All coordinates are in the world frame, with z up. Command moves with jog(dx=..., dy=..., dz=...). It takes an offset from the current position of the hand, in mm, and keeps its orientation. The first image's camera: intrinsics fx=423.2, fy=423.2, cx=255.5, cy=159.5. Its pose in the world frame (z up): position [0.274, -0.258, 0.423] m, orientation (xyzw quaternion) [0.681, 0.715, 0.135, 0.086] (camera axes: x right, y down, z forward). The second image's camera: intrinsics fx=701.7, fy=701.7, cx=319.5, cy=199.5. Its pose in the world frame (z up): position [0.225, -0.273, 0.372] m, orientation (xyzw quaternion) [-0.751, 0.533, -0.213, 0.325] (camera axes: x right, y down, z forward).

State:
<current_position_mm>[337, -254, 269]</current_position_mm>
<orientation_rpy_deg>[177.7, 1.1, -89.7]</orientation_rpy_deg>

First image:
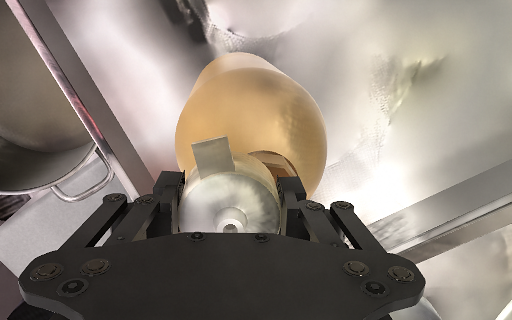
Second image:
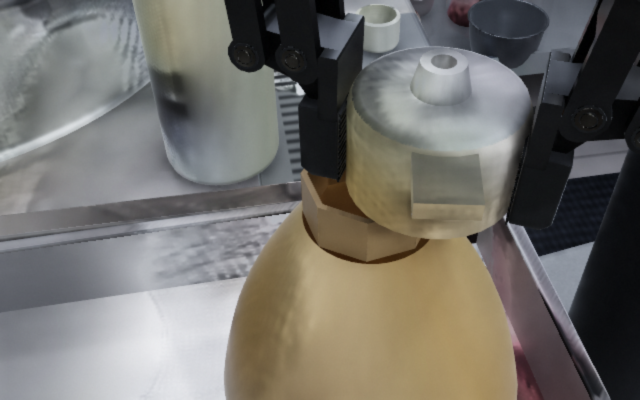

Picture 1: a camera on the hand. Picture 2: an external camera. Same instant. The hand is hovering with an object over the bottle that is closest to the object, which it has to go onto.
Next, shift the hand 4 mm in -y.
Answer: jog(dx=0, dy=-4, dz=0)
